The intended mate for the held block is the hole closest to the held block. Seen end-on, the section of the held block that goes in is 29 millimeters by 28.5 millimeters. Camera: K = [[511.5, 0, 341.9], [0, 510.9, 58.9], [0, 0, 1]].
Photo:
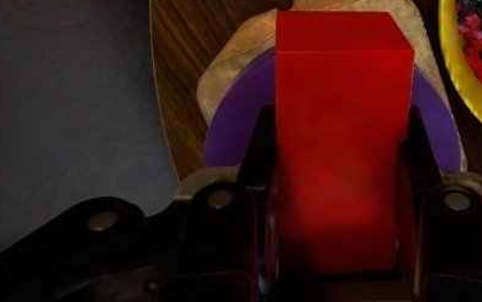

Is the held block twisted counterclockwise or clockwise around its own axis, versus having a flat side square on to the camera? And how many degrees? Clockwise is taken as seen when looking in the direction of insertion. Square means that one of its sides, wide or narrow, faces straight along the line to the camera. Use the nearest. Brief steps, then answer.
Across its leading end, its midline runs from [278, 237] to [384, 232]
Square to the camera, that would run from [278, 232] to [385, 236]
So it's rolled about 7° counterclockwise
Answer: 7 degrees counterclockwise

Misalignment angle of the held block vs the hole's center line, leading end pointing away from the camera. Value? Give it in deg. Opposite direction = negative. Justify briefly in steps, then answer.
Leading end at [332, 234]
50 mm back along its center line: [338, 65]
If it were straight, that would be at [332, 56]
The difference has a component of 6.7 px toward the camera
At about 1.05 px/mm, that's 6.7 / 1.05 = 6.4 mm
Its rear end leans asin(6.4 / 50) = 7° that way, so its leading end points away from the camera
Answer: 7

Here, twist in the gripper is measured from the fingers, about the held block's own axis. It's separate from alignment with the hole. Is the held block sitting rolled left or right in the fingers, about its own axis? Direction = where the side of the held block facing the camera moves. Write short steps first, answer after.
Across its leading end, its midline runs from [278, 237] to [384, 232]
Square in the fingers, that would run from [278, 233] to [385, 236]
So it's rolled about 6° right
Answer: Right

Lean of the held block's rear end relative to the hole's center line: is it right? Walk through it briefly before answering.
Leading end at [332, 234]
50 mm back along its center line: [338, 65]
If it were straight, that would be at [332, 56]
The difference has a component of 6.0 px right
At about 4.14 px/mm, that's 6.0 / 4.14 = 1.4 mm
Its rear end leans asin(1.4 / 50) = 2° that way, so its leading end points left
Answer: Yes

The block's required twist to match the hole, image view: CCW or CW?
CW

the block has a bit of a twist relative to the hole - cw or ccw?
ccw

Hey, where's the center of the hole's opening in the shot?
[339, 242]

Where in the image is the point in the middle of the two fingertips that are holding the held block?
[340, 135]

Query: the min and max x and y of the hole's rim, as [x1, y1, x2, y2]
[274, 210, 407, 283]

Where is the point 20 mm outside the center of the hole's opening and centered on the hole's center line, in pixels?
[339, 176]

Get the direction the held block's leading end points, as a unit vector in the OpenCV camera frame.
[-0.04, 0.93, 0.37]

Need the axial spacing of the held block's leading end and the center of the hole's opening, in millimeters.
2.5

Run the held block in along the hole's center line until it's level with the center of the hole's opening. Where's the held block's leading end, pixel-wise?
[332, 242]
